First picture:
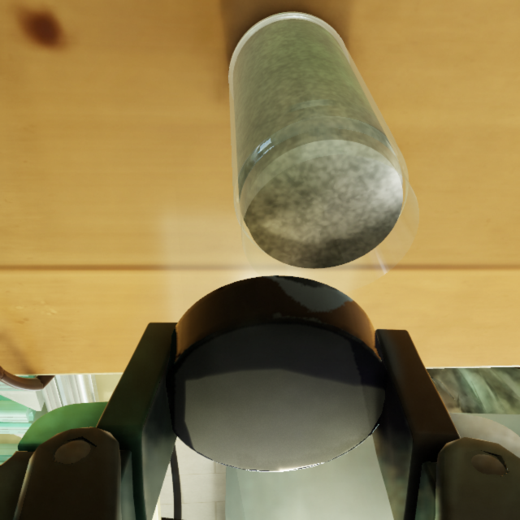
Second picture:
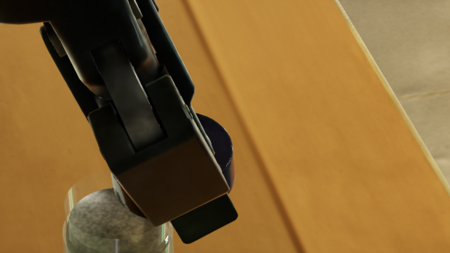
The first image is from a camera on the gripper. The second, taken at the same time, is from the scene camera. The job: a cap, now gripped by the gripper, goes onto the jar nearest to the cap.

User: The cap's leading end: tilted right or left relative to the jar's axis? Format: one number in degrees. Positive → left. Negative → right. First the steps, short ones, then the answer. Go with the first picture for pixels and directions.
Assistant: Leading end at (273, 358)
10 mm back along its center line: (275, 394)
If it were straight, that would be at (277, 398)
The difference has a component of 0.6 px left
At about 5.0 px/mm, that's 0.6 / 5.0 = 0.1 mm
Its back end leans asin(0.1 / 10) = 1° that way, so its leading end points right
Final answer: -1
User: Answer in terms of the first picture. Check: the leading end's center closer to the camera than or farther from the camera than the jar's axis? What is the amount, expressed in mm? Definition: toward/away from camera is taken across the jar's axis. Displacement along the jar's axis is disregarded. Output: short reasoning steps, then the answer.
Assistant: The first picture: leading end at (273, 358), jar at (324, 210)
The second picture: leading end at (174, 177), jar at (117, 219)
Let g be the gap along the axis, d the offset away from the first picture's camera, and s the offset to the right in the first picture
s ≈ -16.7 mm
In the first picture it looks 27.7 mm out along the axis: 0.61 g + 0.79 d + 0.09 s = 27.7
In the second picture it looks 21.1 mm across the axis (right is positive): 0.91 d - 0.41 s = 21.1
Solving: g = 27.6 mm, d = 15.7 mm
Final answer: 15.7 mm farther
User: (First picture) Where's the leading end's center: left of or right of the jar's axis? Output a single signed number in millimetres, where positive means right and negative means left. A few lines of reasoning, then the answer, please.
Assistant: Leading end at (273, 358), jar at (324, 210)
Gap along the axis ≈ 27.6 mm
Pushed straight on, it lands at (264, 270)
Its miss has a component of 68.7 px left
Scale that way ≈ 4.11 px/mm
Offset = 68.7 / 4.11 = 16.7 mm
Final answer: -16.7
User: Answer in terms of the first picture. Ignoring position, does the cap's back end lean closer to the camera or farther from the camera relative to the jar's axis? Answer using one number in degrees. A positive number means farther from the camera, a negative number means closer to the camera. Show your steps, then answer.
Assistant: Leading end at (273, 358)
10 mm back along its center line: (275, 394)
If it were straight, that would be at (277, 398)
The difference has a component of 3.6 px closer to the camera
At about 2.88 px/mm, that's 3.6 / 2.88 = 1.2 mm
Its back end leans asin(1.2 / 10) = 7° that way, so its leading end points farther from the camera
Final answer: -7
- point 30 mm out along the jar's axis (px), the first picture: (348, 304)
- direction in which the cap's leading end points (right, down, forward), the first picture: [-0.03, -0.57, 0.82]
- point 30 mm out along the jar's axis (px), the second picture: (115, 158)
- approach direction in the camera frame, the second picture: [-0.02, 0.78, 0.63]
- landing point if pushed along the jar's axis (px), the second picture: (174, 233)
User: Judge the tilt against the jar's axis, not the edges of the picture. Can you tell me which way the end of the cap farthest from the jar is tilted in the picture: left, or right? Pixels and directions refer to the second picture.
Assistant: Left
